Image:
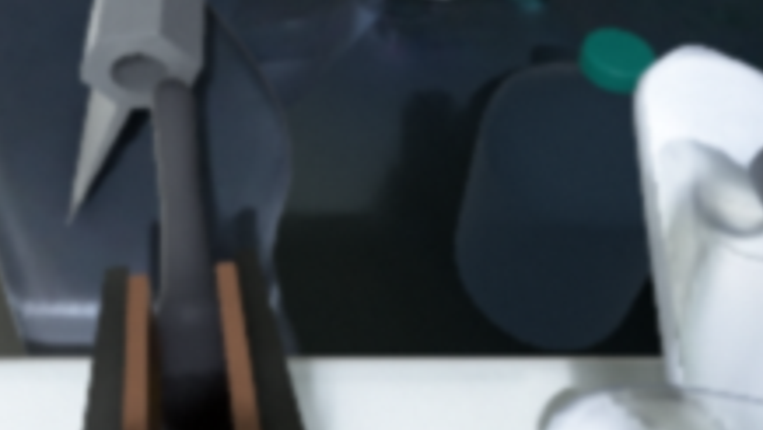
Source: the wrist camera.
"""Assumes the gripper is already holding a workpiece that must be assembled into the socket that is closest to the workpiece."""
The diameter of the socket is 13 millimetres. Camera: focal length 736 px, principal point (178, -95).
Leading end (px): (171, 84)
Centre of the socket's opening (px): (140, 73)
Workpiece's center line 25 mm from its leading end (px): (180, 190)
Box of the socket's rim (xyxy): [110, 53, 170, 93]
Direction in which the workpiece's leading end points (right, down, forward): [-0.07, -0.62, 0.78]
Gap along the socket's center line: 1 mm
